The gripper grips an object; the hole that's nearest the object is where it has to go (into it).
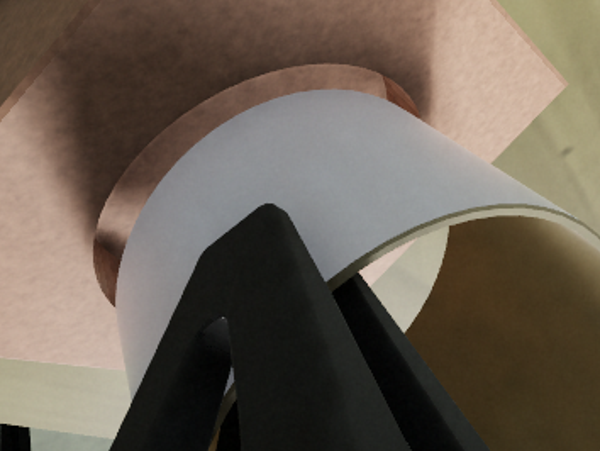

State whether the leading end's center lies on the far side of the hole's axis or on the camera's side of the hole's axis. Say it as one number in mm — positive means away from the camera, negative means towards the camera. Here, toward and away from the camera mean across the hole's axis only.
3.9

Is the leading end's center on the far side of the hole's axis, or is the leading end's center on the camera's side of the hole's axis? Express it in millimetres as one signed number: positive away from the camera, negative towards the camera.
3.9

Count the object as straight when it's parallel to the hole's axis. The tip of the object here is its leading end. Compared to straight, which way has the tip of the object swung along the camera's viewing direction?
Away from the camera

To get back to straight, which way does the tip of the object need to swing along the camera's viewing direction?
Toward the camera

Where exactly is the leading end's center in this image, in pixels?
(305, 263)

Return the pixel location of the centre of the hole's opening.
(276, 211)

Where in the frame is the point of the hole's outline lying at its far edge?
(318, 291)

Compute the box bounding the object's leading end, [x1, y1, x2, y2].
[116, 89, 454, 425]

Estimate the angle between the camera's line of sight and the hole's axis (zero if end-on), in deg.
53.8°

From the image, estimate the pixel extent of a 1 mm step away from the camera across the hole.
2.7

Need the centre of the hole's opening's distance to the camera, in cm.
14.3 cm

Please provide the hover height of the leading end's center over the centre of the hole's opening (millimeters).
12.7 mm

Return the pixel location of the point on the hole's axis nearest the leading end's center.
(299, 255)

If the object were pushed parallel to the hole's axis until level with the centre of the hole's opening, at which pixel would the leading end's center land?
(281, 219)

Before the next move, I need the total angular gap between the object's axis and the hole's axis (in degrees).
17.3°
